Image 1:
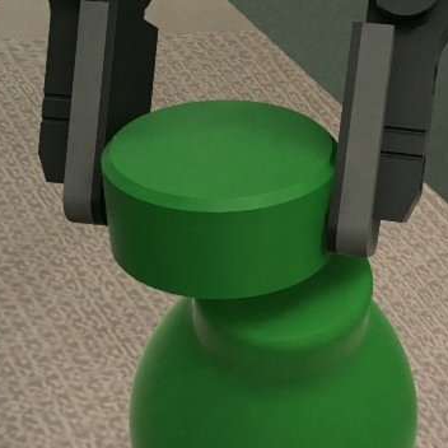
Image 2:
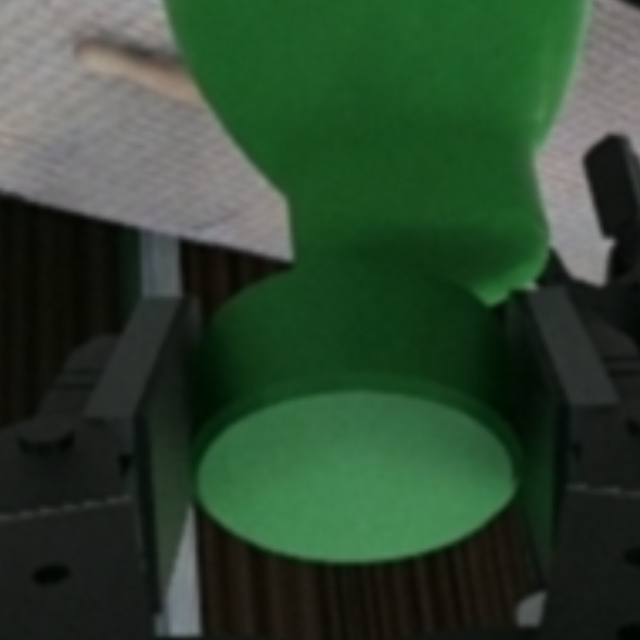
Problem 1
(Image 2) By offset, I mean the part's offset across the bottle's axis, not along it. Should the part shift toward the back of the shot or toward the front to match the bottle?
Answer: Toward the front
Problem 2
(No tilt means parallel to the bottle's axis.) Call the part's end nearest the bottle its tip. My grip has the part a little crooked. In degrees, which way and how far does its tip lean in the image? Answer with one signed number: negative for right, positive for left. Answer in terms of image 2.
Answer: -5°
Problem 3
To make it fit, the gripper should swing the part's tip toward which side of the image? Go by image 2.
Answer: Left
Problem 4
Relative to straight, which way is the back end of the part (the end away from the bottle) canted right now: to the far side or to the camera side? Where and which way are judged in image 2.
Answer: Camera side
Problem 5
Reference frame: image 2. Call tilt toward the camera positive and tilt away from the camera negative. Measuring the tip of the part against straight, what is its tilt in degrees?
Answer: -17°
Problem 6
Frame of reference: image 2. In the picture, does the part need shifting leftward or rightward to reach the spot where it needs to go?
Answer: It needs shifting rightward.
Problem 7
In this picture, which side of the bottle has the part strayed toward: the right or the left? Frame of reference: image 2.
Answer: It has strayed toward the left.
